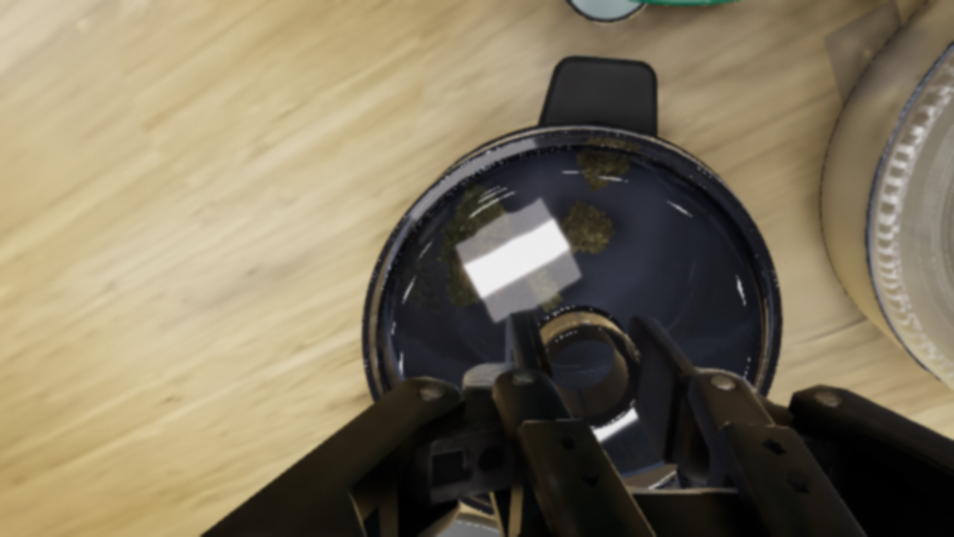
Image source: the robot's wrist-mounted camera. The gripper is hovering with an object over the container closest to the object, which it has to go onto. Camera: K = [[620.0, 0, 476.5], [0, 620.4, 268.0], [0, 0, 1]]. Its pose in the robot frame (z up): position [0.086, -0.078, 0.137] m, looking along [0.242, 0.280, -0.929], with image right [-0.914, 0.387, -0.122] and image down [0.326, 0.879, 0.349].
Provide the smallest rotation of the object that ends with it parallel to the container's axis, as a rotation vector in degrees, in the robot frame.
[-4, 10, 0]
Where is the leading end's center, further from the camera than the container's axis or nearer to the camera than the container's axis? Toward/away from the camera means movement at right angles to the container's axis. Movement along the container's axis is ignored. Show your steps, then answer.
Leading end at [570, 341], container at [571, 324]
Gap along the axis ≈ 13.3 mm
Pushed straight on, it lands at [570, 322]
Its miss has a component of 2.3 px nearer to the camera
Scale that way ≈ 2.85 px/mm
Offset = 2.3 / 2.85 = 0.8 mm
Answer: nearer
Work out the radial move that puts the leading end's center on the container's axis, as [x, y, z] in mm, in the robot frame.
[-0.1, 0.9, 0.0]
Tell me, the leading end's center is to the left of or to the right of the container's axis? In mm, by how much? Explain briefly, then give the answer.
Leading end at [570, 341], container at [571, 324]
Gap along the axis ≈ 13.3 mm
Pushed straight on, it lands at [570, 322]
Its miss has a component of 1.0 px to the left
Scale that way ≈ 3.17 px/mm
Offset = 1.0 / 3.17 = 0.3 mm
Answer: left, 0.3 mm
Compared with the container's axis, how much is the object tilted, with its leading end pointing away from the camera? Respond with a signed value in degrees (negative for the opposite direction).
+7
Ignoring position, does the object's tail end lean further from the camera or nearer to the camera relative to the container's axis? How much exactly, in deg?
nearer, 7°
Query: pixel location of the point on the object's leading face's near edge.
[558, 129]
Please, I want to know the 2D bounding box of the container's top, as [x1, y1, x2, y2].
[381, 125, 776, 484]
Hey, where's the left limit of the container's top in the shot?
[382, 330]
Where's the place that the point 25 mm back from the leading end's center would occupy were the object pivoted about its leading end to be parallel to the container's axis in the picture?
[572, 385]
